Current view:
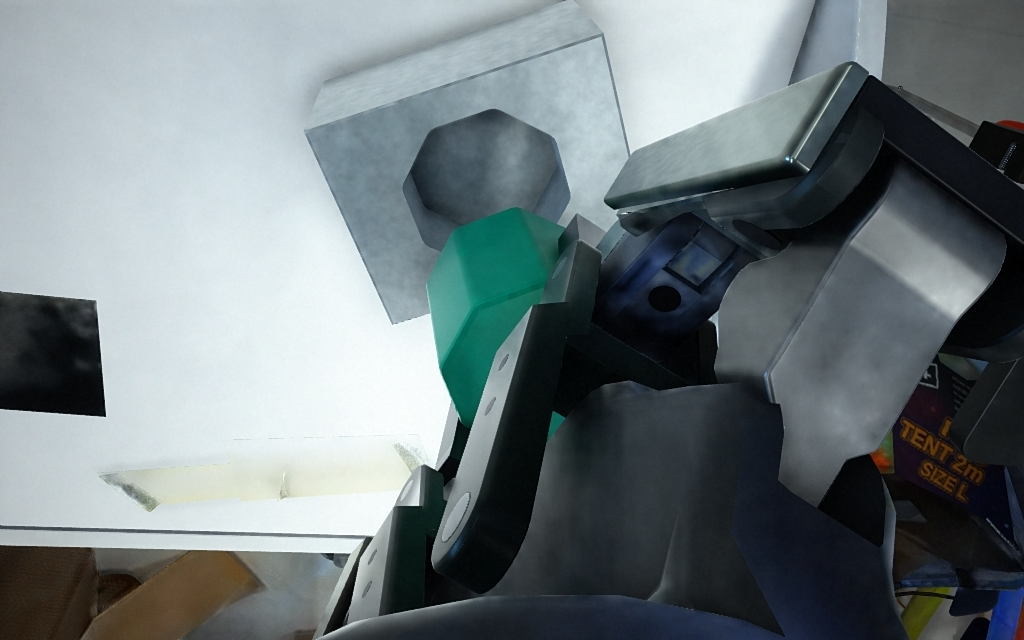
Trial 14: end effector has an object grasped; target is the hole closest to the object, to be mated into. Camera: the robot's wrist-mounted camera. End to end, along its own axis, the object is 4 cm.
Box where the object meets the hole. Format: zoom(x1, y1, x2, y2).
zoom(250, 0, 670, 420)
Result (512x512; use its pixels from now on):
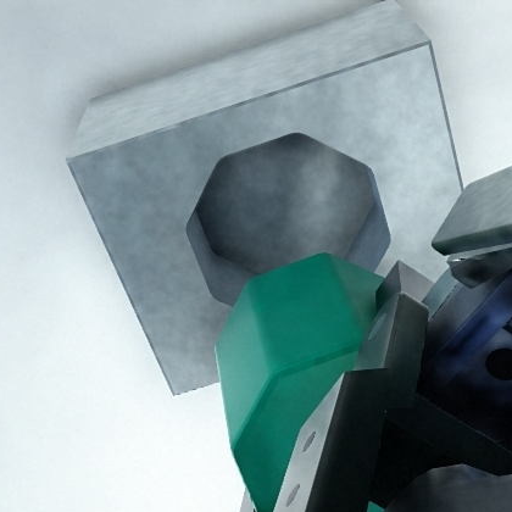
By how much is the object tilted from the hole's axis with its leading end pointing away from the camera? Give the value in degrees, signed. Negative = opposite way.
2.1
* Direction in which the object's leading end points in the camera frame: [-0.17, -0.48, 0.86]
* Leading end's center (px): (315, 346)
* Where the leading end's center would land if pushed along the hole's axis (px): (308, 309)
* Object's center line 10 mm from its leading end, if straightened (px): (320, 370)
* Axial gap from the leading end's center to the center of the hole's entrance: 16 mm
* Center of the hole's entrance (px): (290, 235)
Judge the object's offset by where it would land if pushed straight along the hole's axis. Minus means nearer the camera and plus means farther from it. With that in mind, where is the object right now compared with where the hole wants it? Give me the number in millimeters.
+18 mm
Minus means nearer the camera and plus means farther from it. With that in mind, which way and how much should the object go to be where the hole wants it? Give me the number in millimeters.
-18 mm
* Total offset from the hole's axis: 18 mm
